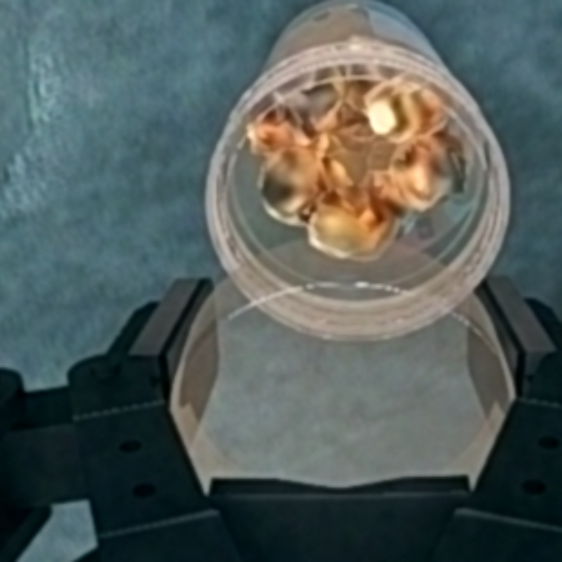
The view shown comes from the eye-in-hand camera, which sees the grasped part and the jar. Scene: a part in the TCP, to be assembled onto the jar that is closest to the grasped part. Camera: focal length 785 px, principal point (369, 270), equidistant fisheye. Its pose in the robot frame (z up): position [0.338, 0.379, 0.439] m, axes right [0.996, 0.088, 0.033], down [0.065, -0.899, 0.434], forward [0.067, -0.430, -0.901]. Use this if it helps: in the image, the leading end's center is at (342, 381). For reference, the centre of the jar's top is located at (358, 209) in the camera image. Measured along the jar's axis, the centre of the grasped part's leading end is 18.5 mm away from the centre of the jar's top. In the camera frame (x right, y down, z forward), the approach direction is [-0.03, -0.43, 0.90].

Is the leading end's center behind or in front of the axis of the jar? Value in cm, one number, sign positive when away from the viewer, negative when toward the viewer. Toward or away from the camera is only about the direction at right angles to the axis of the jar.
2.4
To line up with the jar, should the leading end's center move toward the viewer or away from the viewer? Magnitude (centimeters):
toward, 2.4 cm
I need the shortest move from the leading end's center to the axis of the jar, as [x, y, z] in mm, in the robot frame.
[1.1, 24.3, 0.0]
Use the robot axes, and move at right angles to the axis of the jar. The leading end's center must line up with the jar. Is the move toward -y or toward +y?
+y
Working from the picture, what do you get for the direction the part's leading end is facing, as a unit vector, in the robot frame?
[-0.01, 0.00, -1.00]
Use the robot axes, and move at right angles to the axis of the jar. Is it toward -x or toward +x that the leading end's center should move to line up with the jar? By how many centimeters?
+x, 0.1 cm
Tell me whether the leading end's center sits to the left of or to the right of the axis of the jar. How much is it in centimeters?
left, 0.4 cm
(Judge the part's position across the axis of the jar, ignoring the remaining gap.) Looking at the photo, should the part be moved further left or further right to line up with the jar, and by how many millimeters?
Further right, 4 mm
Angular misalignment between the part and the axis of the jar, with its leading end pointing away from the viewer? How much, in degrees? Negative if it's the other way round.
0
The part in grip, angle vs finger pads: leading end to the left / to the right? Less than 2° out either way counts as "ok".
ok
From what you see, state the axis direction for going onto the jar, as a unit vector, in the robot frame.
[0.00, 0.00, -1.00]
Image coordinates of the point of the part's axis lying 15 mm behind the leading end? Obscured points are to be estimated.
(343, 435)
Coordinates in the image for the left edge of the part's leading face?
(185, 384)
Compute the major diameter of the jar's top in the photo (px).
306 px
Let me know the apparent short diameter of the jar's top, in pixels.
285 px
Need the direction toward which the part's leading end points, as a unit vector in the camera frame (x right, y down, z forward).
[-0.04, -0.44, 0.90]
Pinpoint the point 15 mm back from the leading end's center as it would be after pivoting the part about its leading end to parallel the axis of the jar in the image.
(343, 435)
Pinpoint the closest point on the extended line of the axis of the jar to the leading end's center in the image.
(360, 252)
